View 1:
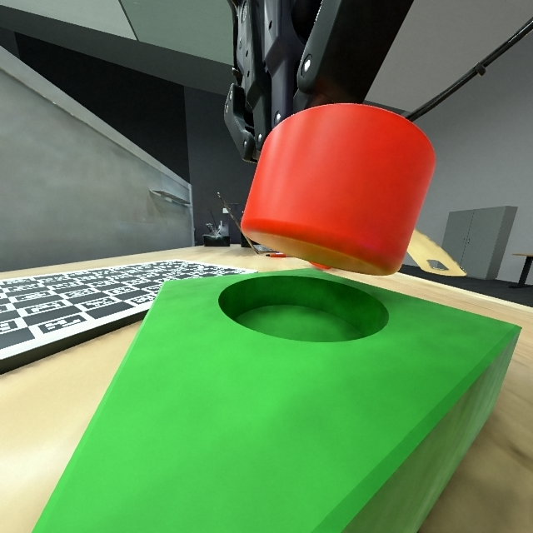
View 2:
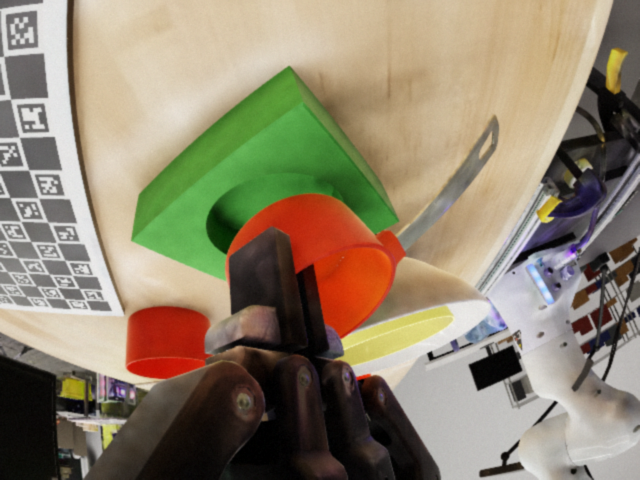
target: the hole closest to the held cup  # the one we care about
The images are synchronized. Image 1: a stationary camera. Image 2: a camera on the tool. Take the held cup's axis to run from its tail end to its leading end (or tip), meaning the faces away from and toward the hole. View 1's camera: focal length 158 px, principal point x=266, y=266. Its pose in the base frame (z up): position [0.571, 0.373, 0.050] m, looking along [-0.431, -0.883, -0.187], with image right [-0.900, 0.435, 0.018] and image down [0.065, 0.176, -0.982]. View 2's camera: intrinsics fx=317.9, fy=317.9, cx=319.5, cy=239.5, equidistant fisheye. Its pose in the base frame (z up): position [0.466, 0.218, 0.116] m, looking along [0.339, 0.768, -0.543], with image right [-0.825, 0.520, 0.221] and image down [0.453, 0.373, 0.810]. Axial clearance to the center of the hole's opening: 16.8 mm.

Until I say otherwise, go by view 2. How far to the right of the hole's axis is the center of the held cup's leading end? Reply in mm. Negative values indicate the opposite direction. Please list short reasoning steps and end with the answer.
Leading end at x=291, y=251, hole at x=276, y=225
Gap along the axis ≈ 16.8 mm
Pushed straight in, it lands at x=285, y=221
Its miss has a component of 9.1 px to the right
Scale that way ≈ 2.14 px/mm
Offset = 9.1 / 2.14 = 4.3 mm
Answer: 4.3

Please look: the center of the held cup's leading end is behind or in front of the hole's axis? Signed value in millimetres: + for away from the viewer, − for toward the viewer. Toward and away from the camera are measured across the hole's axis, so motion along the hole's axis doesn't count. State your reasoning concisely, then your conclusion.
View 2: leading end at x=291, y=251, hole at x=276, y=225
View 1: leading end at x=307, y=255, hole at x=295, y=293
Let g be the gap along the axis, d the offset away from view 2's camera, and s the offset to the right in view 2
s ≈ 4.2 mm
In view 2 it looks 12.4 mm out along the axis: 0.8 g + 0.61 d - 0.01 s = 12.4
In view 1 it looks 16.4 mm out along the axis: 0.94 g - 0.34 d + 0.04 s = 16.4
Solving: g = 16.7 mm, d = -1.5 mm
Answer: -1.5

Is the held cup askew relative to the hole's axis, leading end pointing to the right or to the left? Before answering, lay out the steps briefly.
Leading end at x=291, y=251
30 mm back along its center line: x=325, y=301
If it were straight, that would be at x=305, y=315
The difference has a component of 21.7 px to the right
At about 2.6 px/mm, that's 21.7 / 2.6 = 8.3 mm
Its tail end leans asin(8.3 / 30) = 16° that way, so its leading end points to the left
Answer: Left

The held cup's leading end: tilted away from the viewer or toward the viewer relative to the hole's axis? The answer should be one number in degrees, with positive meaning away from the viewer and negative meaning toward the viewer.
11
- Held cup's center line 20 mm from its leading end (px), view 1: x=322, y=211
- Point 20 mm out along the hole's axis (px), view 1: x=298, y=248
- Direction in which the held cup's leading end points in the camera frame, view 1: [-0.31, 0.95, 0.02]
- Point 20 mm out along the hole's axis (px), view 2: x=283, y=261
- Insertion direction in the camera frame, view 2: [-0.22, -0.81, 0.54]
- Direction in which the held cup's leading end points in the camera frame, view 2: [-0.48, -0.61, 0.64]
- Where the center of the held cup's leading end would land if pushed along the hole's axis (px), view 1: x=305, y=292

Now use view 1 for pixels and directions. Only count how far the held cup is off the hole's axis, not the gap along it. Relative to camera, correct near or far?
Near

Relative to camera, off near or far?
Far
